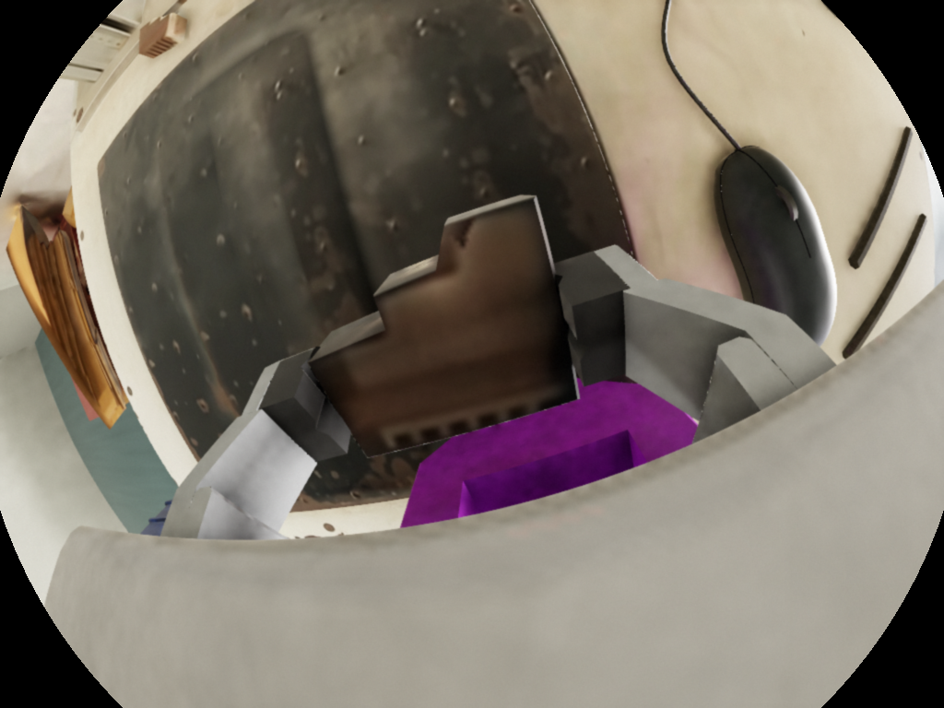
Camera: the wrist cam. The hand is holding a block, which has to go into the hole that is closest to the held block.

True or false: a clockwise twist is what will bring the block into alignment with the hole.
True
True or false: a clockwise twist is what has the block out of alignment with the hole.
False
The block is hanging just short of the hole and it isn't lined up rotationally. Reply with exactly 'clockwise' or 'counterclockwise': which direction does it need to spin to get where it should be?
clockwise
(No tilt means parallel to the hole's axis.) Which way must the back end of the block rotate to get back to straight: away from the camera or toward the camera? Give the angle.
Away from the camera, 9°
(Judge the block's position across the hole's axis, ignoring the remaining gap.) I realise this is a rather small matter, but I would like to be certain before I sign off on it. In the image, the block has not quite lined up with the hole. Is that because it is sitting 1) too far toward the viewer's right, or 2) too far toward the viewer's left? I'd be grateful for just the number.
2
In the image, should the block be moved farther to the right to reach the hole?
Yes
